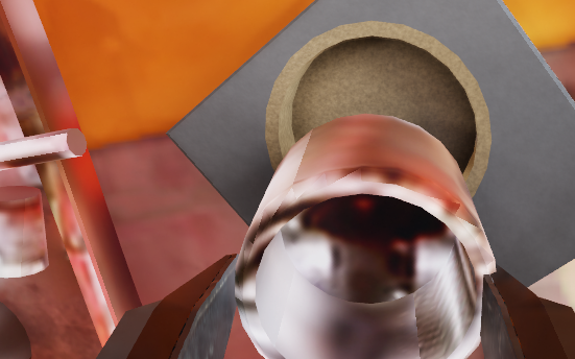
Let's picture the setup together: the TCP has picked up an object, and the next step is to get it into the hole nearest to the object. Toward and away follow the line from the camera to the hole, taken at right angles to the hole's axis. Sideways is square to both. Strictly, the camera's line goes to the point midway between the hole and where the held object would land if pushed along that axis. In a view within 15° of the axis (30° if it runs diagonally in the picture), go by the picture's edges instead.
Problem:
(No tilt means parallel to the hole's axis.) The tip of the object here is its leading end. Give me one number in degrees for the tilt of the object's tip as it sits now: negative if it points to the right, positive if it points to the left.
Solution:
+8°
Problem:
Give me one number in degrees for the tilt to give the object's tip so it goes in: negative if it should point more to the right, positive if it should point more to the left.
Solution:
-8°
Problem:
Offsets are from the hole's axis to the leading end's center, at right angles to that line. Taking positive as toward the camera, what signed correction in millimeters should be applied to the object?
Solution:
+15.2 mm
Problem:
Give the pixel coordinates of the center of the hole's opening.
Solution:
(375, 139)
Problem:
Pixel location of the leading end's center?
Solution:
(369, 212)
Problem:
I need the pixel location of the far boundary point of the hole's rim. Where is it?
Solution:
(337, 221)
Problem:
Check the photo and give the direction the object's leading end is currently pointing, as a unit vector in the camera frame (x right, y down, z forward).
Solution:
[-0.02, -0.38, 0.93]
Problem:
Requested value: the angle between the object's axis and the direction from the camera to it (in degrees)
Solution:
22°
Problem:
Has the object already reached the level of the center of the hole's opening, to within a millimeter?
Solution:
No
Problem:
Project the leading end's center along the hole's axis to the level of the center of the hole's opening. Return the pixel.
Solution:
(375, 196)
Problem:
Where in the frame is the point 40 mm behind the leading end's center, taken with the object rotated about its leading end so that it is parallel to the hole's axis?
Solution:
(339, 282)
